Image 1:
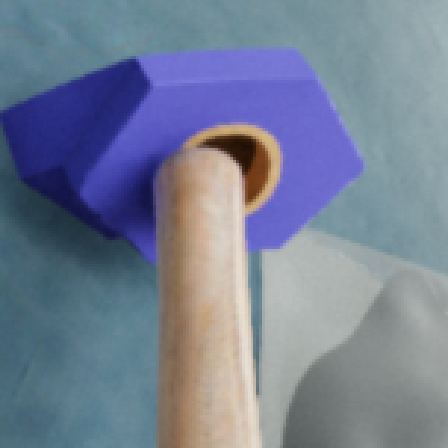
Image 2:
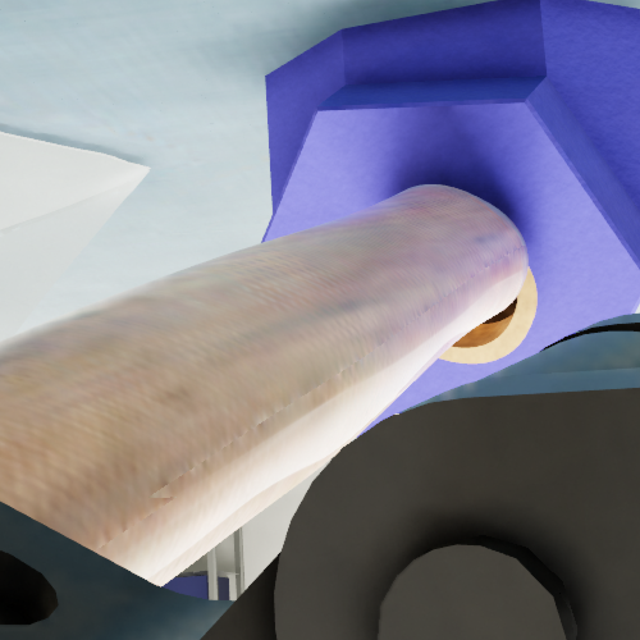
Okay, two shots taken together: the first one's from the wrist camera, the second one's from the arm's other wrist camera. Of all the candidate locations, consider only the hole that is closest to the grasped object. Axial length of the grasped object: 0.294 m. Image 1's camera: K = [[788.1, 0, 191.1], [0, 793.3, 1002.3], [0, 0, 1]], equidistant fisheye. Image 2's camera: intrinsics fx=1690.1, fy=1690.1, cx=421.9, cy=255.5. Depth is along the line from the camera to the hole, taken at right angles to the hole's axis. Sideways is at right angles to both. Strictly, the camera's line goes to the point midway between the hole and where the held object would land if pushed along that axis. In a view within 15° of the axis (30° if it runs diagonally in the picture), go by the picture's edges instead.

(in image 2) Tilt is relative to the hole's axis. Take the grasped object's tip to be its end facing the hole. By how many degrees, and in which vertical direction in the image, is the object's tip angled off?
13° down

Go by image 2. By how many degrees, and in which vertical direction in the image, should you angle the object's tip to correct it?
13° up

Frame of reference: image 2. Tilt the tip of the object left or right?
Right

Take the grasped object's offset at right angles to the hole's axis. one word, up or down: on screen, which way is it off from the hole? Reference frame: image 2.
up

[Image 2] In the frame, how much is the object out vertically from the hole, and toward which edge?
7 mm, toward the top edge
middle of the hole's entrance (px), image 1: [226, 174]
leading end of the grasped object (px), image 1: [198, 182]
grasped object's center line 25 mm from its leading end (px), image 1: [200, 241]
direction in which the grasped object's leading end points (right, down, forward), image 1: [-0.02, -0.99, -0.14]
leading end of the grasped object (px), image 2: [453, 250]
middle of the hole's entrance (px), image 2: [439, 282]
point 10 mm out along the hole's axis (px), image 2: [423, 303]
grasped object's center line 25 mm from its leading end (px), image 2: [423, 268]
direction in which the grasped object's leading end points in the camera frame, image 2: [0.21, -0.11, 0.97]
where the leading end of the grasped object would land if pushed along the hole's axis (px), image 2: [456, 246]
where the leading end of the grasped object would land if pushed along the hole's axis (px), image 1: [195, 177]

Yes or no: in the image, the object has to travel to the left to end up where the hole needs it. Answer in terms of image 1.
No

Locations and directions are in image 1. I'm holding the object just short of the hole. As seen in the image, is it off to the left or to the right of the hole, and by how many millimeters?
To the left, 7 mm
